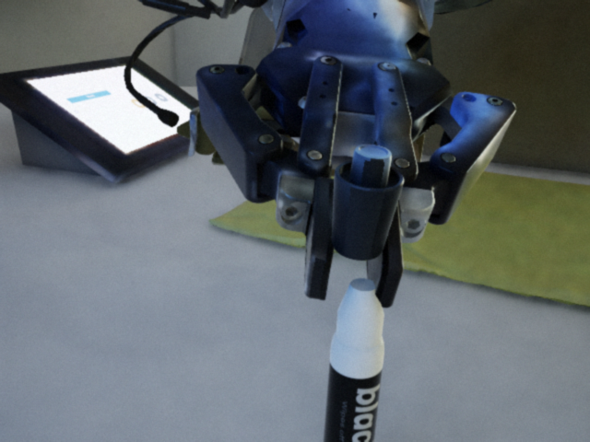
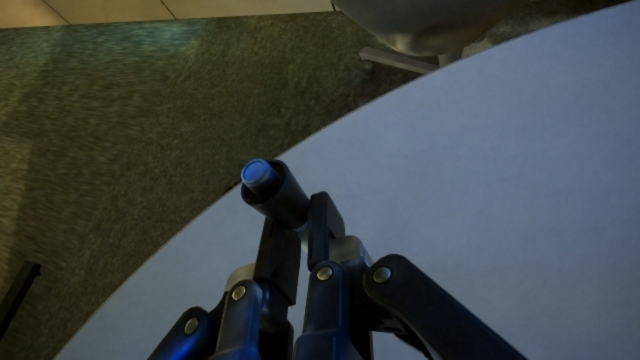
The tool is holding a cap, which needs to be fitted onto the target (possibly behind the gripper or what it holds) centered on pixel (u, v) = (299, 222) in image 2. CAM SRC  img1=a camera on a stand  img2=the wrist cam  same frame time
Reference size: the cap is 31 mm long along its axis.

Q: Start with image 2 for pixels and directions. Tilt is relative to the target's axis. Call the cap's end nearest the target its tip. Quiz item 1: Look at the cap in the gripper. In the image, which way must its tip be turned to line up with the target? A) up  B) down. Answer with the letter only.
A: A
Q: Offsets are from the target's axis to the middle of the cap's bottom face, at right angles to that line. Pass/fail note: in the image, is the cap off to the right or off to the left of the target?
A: Off to the right
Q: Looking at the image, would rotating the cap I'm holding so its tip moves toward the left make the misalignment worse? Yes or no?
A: No
